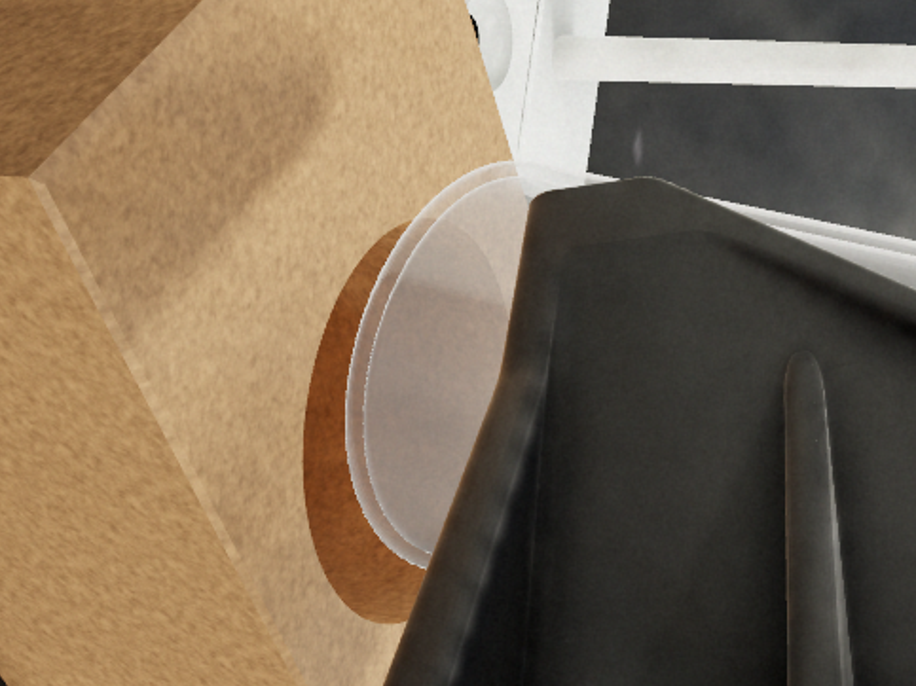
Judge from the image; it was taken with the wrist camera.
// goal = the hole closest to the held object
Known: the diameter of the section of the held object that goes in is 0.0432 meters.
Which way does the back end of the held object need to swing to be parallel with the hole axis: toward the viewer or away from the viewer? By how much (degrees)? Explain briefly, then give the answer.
If it were straight, the held object would be seen about 61° from end-on
It's seen about 58° from end-on
Its back end leans 61 - 58 = 3° toward the viewer, so its leading end points away from the viewer
Answer: away, 3°
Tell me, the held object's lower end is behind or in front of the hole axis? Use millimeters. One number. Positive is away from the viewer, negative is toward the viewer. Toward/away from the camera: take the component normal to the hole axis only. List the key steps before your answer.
Leading end at [462, 359], hole at [419, 420]
Gap along the axis ≈ 7.1 mm
Pushed straight in, it lands at [403, 353]
Its miss has a component of 24.0 px toward the viewer
Scale that way ≈ 4.75 px/mm
Offset = 24.0 / 4.75 = 5.1 mm
Answer: -5.1
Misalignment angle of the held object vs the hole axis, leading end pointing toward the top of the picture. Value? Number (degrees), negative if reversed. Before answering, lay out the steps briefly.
Leading end at [462, 359]
10 mm back along its center line: [543, 381]
If it were straight, that would be at [549, 367]
The difference has a component of 13.9 px toward the bottom of the picture
At about 9.82 px/mm, that's 13.9 / 9.82 = 1.4 mm
Its back end leans asin(1.4 / 10) = 8° that way, so its leading end points toward the top of the picture
Answer: 8
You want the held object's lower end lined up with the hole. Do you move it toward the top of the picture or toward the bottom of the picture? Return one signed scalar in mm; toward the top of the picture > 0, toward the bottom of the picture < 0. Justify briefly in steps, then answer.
Leading end at [462, 359], hole at [419, 420]
Gap along the axis ≈ 7.1 mm
Pushed straight in, it lands at [403, 353]
Its miss has a component of 65.0 px toward the top of the picture
Scale that way ≈ 9.36 px/mm
Offset = 65.0 / 9.36 = 6.9 mm
Answer: -6.9
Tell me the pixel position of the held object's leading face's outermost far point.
[559, 374]
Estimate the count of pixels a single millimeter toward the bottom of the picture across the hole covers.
9.3
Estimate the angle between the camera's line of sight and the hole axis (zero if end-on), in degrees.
60°
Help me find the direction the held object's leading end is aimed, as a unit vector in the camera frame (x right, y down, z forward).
[-0.88, -0.21, 0.43]
